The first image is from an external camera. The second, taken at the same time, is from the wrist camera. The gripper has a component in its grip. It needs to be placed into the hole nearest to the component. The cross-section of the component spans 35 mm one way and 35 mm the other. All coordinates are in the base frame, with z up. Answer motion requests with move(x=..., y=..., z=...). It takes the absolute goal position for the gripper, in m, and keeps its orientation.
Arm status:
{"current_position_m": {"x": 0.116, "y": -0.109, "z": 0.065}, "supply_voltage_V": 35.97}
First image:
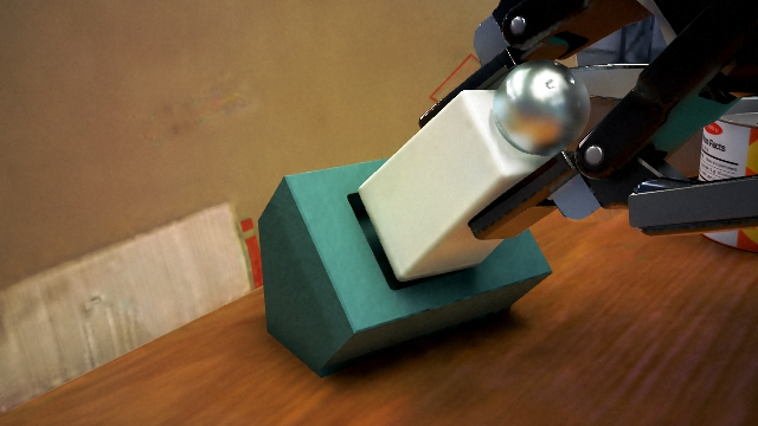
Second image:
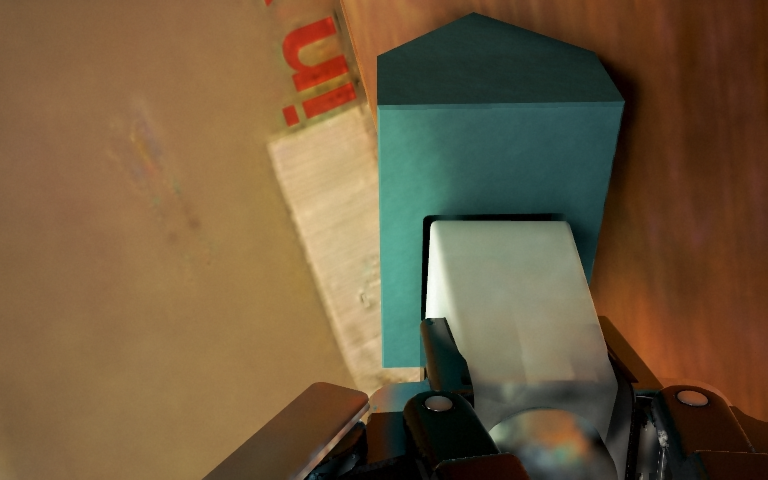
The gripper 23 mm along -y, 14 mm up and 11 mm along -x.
move(x=0.105, y=-0.132, z=0.079)
